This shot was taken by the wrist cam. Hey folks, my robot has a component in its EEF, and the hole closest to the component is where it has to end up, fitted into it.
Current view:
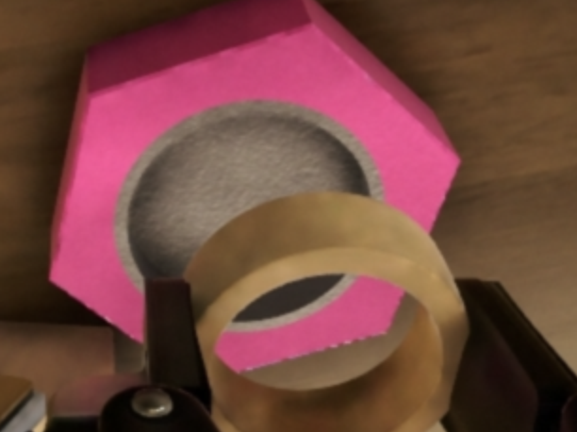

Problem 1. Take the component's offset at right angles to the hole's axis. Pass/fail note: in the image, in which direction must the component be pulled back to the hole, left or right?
Left
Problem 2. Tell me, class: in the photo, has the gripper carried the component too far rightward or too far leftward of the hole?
It has carried it too far rightward.
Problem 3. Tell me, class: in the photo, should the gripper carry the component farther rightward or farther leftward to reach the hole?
It should carry it farther leftward.
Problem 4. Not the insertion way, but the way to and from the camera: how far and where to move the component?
3.8 mm farther from the camera
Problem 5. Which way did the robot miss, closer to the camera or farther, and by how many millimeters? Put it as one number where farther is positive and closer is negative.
-3.8 mm
